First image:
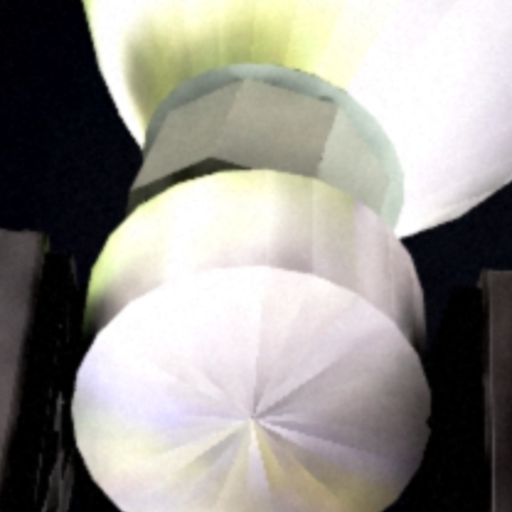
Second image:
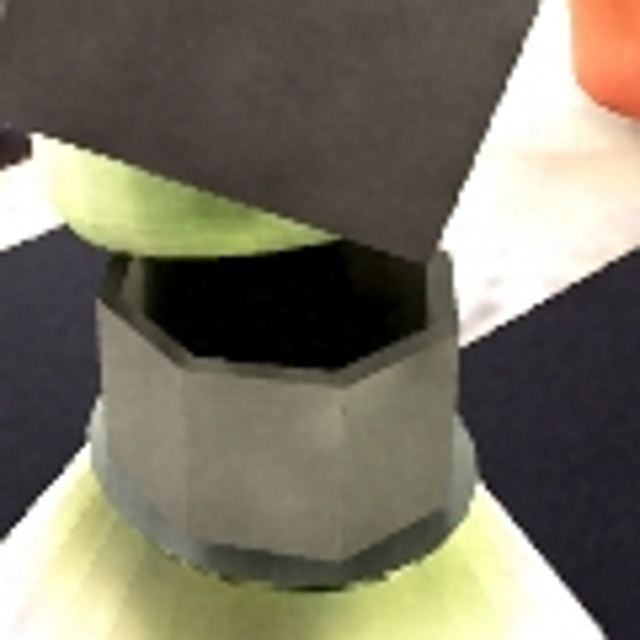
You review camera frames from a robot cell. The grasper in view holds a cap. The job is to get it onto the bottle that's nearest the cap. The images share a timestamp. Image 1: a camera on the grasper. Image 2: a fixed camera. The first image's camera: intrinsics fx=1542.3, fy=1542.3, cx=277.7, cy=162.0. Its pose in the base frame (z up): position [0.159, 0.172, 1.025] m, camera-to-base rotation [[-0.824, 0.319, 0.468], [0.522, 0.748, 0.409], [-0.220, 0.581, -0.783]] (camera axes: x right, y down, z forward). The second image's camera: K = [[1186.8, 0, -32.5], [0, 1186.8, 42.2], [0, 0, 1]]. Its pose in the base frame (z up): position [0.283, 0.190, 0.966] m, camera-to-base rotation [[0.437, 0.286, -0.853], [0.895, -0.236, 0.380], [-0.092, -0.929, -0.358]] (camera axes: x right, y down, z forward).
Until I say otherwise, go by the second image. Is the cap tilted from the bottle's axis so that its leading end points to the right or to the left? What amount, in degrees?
right, 10 degrees

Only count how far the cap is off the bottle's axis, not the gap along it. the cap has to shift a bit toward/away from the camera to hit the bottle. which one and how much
toward, 2.8 mm

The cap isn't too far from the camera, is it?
Yes, it is.

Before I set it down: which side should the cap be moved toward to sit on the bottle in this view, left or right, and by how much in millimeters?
Right, 0.9 millimeters

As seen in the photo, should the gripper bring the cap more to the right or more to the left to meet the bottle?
It should bring it more to the right.

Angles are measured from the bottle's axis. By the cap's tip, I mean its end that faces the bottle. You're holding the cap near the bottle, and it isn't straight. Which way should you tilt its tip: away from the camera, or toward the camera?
away
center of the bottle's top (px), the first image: (237, 264)
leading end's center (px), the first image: (255, 302)
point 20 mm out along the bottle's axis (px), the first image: (177, 423)
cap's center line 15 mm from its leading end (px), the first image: (252, 408)
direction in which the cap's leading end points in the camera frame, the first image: [0.00, -0.47, 0.88]
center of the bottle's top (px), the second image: (277, 276)
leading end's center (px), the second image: (263, 184)
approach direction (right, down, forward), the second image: [0.09, 0.93, 0.36]
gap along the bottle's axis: 0.0052 m
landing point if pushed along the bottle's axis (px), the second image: (263, 252)
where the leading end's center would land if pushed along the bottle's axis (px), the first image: (268, 264)

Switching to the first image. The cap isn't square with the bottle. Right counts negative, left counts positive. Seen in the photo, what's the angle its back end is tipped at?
-10°

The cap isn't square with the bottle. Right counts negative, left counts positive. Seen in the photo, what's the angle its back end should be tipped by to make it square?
10°
